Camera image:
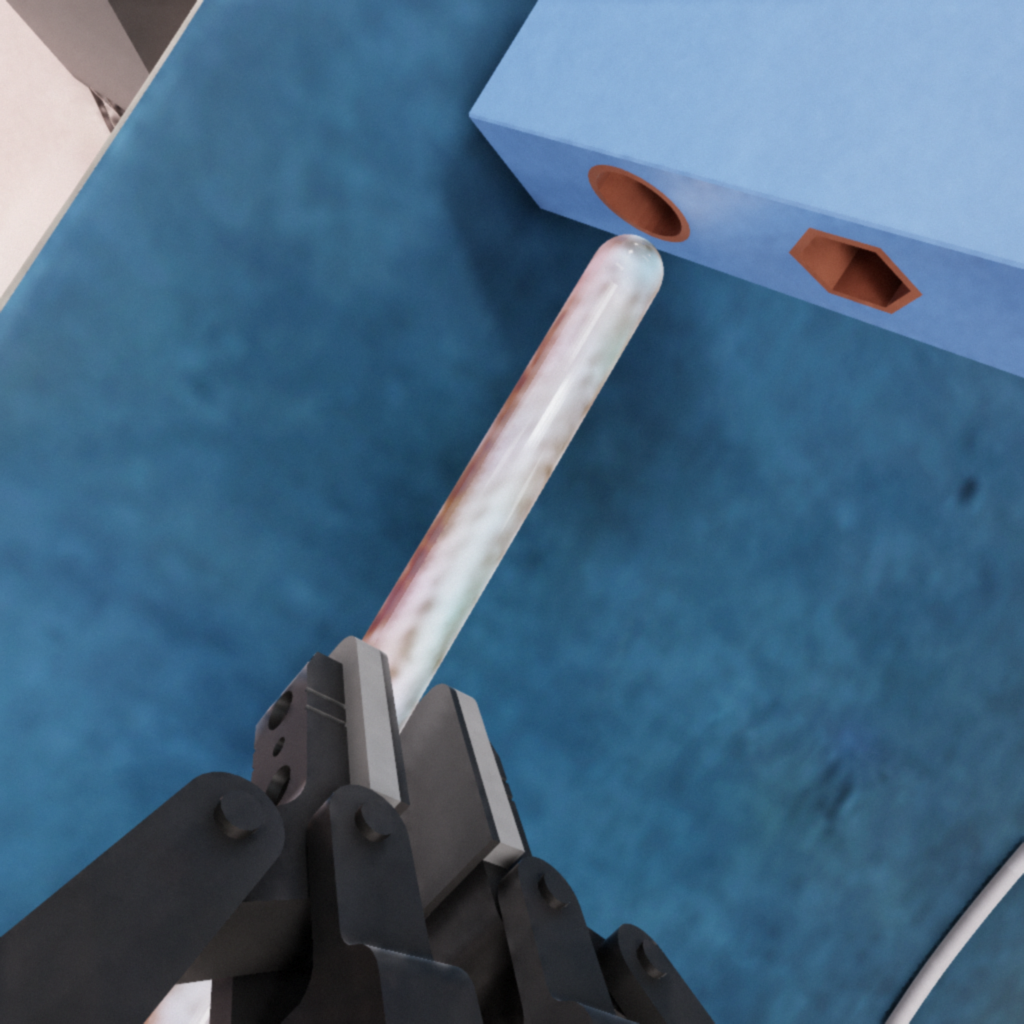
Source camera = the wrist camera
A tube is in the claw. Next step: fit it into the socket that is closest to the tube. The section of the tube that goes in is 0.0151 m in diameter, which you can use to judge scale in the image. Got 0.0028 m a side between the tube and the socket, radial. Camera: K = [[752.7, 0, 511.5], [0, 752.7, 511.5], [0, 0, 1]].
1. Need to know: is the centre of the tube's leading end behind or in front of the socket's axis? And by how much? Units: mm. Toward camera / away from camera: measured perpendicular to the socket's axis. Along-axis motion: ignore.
in front, 0.3 mm
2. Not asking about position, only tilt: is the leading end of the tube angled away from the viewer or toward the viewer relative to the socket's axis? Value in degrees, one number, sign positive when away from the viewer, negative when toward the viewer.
11
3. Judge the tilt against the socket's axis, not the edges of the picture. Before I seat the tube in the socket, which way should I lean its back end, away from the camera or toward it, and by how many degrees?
Away from the camera, by 11 degrees.
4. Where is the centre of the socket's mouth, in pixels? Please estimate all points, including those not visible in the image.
(638, 205)
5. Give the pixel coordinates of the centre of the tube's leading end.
(643, 243)
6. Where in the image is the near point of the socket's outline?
(648, 187)
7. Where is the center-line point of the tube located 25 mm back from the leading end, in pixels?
(585, 342)
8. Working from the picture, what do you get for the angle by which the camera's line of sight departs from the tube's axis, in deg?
60°
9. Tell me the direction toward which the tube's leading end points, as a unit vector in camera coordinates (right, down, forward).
[0.50, -0.85, 0.14]
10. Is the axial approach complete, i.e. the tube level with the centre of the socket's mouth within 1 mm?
no
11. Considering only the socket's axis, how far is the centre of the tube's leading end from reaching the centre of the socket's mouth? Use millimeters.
6.1 mm
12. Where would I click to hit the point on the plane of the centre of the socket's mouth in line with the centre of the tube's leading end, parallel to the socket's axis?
(659, 218)
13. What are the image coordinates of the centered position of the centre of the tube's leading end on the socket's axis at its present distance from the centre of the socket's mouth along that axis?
(622, 230)
